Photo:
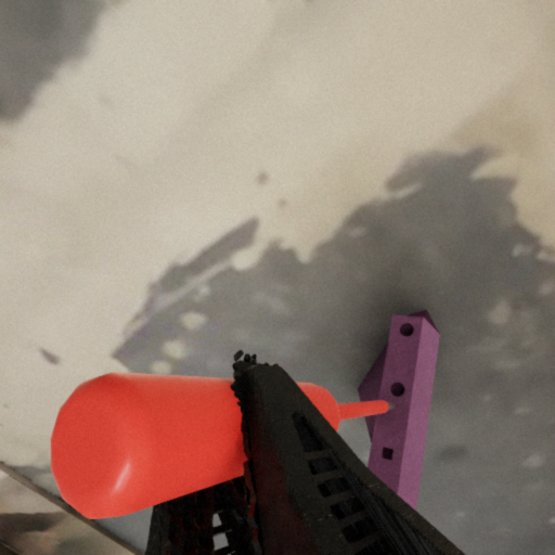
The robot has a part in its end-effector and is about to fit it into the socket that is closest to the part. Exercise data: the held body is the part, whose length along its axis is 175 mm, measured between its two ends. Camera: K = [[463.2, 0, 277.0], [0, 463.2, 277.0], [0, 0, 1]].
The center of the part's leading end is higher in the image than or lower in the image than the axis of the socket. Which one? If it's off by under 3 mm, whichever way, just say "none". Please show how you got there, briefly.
Leading end at (391, 405), socket at (397, 389)
Gap along the axis ≈ 6.2 mm
Pushed straight in, it lands at (395, 407)
Its miss has a component of 16.7 px toward the bottom of the picture
Scale that way ≈ 2.02 px/mm
Offset = 16.7 / 2.02 = 8.3 mm
Final answer: Lower

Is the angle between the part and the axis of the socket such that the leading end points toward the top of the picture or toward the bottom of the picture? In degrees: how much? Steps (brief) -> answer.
Leading end at (391, 405)
50 mm back along its center line: (354, 410)
If it were straight, that would be at (351, 388)
The difference has a component of 18.5 px toward the bottom of the picture
At about 2.54 px/mm, that's 18.5 / 2.54 = 7.3 mm
Its tail end leans asin(7.3 / 50) = 8° that way, so its leading end points toward the top of the picture
Final answer: 8° up

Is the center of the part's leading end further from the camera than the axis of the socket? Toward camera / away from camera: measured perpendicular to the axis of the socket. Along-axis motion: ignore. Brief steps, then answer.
Leading end at (391, 405), socket at (397, 389)
Gap along the axis ≈ 6.2 mm
Pushed straight in, it lands at (395, 407)
Its miss has a component of 5.1 px nearer to the camera
Scale that way ≈ 1.99 px/mm
Offset = 5.1 / 1.99 = 2.6 mm
Final answer: No

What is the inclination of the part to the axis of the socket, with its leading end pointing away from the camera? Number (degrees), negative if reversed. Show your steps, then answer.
Leading end at (391, 405)
50 mm back along its center line: (354, 410)
If it were straight, that would be at (351, 388)
The difference has a component of 10.7 px nearer to the camera
At about 2.37 px/mm, that's 10.7 / 2.37 = 4.5 mm
Its tail end leans asin(4.5 / 50) = 5° that way, so its leading end points further from the camera
Final answer: 5
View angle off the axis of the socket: 20°
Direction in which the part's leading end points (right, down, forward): [0.50, 0.19, 0.84]
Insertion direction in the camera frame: [0.52, 0.35, 0.78]
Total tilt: 10°
